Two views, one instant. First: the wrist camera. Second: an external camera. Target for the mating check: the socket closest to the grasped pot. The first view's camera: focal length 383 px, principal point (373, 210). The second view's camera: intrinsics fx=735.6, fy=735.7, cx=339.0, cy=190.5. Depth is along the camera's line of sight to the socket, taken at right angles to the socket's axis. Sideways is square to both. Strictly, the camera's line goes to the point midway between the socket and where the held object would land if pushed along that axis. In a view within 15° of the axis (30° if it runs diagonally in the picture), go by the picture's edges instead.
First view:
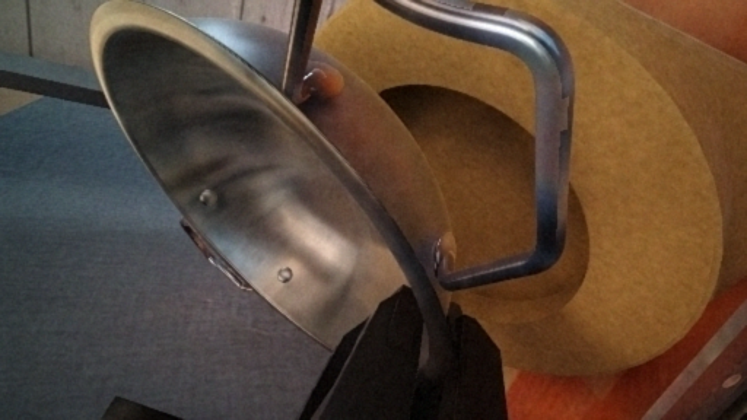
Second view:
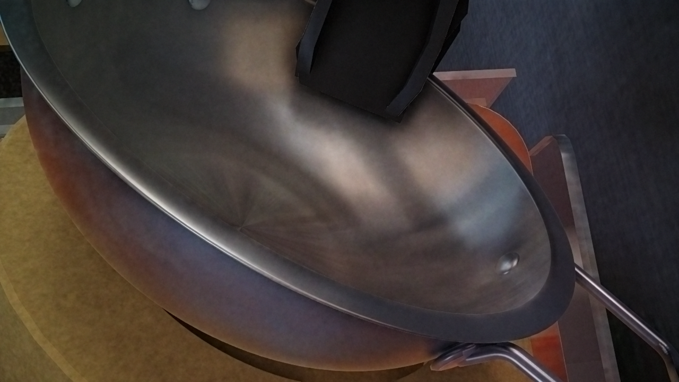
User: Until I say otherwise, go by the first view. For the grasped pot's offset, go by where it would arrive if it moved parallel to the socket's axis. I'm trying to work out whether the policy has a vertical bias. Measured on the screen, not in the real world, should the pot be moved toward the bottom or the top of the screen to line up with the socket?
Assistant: Bottom

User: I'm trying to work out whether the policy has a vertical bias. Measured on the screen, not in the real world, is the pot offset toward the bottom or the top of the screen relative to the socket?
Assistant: Top

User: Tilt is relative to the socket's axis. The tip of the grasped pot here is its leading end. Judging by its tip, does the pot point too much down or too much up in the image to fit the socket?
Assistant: up

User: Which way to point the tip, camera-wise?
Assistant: Away from the camera.
